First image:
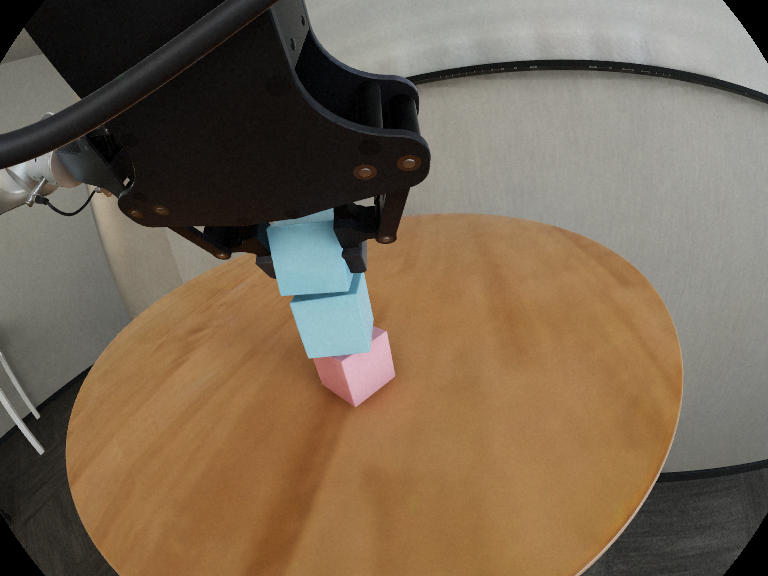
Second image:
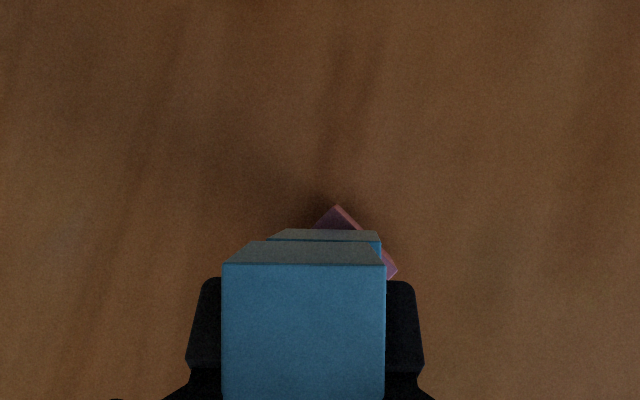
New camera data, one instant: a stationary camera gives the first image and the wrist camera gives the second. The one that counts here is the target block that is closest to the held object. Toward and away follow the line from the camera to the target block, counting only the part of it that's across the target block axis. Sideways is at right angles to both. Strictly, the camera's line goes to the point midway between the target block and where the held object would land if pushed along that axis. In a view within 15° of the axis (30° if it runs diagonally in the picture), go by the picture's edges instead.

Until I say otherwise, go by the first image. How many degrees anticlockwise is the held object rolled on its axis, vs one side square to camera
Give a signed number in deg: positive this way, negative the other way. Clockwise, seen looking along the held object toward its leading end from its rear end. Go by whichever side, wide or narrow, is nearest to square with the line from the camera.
-16
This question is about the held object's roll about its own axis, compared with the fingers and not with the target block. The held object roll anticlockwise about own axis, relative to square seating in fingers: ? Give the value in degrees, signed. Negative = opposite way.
+1
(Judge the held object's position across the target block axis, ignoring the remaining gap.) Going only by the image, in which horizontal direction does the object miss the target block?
Leftward
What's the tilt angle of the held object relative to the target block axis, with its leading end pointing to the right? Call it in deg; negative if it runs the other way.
-4
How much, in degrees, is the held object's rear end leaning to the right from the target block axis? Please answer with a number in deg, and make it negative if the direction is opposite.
+4
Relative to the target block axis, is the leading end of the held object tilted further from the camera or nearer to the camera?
further
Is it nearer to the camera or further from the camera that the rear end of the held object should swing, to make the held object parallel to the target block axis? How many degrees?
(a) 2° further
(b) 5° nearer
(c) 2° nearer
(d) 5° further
a
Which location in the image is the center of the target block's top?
(328, 283)
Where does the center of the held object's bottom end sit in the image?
(320, 279)
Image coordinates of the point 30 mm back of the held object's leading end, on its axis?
(309, 215)
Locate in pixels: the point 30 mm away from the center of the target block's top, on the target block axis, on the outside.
(313, 220)
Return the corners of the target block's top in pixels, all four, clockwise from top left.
(305, 276), (363, 267), (357, 293), (288, 303)
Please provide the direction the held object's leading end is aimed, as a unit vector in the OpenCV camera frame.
[0.09, 0.90, 0.42]
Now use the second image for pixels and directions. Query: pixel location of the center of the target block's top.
(321, 297)
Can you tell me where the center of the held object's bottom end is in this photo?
(309, 300)
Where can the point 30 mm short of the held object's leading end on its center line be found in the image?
(302, 345)
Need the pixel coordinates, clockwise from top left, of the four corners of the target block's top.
(264, 237), (381, 240), (380, 358), (263, 352)
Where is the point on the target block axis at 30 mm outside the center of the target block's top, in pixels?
(308, 337)
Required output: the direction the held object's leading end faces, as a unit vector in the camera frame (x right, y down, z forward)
[0.01, -0.04, 1.00]
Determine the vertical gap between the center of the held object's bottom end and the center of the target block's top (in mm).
2.6 mm
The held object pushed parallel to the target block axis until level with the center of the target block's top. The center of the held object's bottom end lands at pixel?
(310, 297)
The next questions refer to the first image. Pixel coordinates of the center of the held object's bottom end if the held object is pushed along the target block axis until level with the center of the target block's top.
(322, 284)
